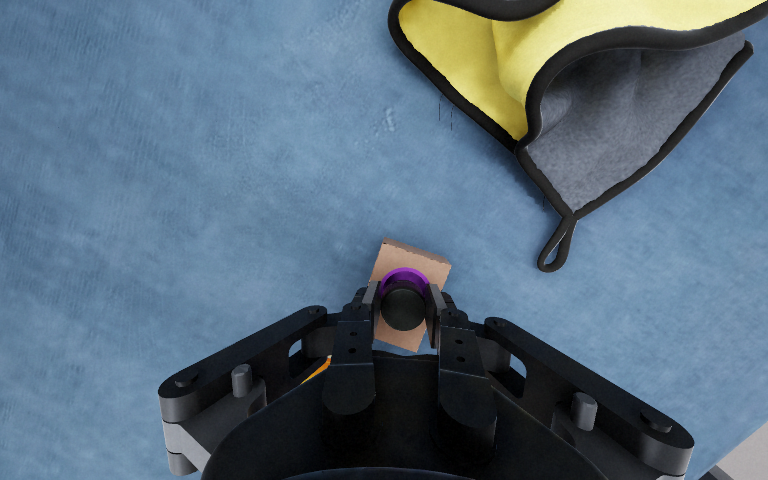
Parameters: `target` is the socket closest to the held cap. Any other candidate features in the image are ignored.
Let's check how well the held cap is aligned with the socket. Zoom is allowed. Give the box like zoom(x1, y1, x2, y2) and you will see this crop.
zoom(350, 250, 450, 350)
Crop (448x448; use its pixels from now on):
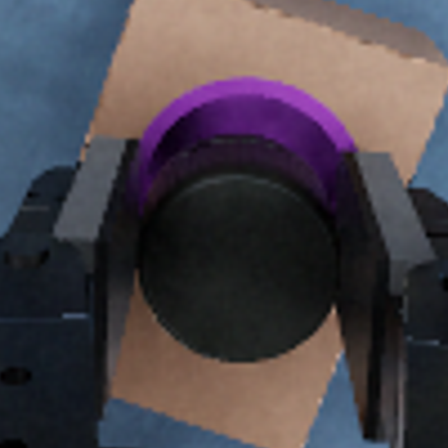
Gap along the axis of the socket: 1.9 mm
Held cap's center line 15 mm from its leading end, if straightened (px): [239, 269]

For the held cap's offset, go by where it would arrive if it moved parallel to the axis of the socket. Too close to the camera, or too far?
Too far.
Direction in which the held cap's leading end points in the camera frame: [0.05, -0.11, 0.99]
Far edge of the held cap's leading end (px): [242, 314]

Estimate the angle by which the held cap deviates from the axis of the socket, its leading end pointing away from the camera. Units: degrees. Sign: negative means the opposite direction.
+3.5

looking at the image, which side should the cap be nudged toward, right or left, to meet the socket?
right

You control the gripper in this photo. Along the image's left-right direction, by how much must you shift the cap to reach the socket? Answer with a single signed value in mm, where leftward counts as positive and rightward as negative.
-1.7 mm
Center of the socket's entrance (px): [246, 192]
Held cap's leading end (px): [236, 224]
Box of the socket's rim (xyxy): [145, 95, 347, 286]
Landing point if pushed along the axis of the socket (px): [236, 219]
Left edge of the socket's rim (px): [145, 196]
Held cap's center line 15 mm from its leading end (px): [239, 263]
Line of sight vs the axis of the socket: 22.5 degrees
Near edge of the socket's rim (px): [240, 94]
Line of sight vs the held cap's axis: 20.6 degrees
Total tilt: 3.5 degrees
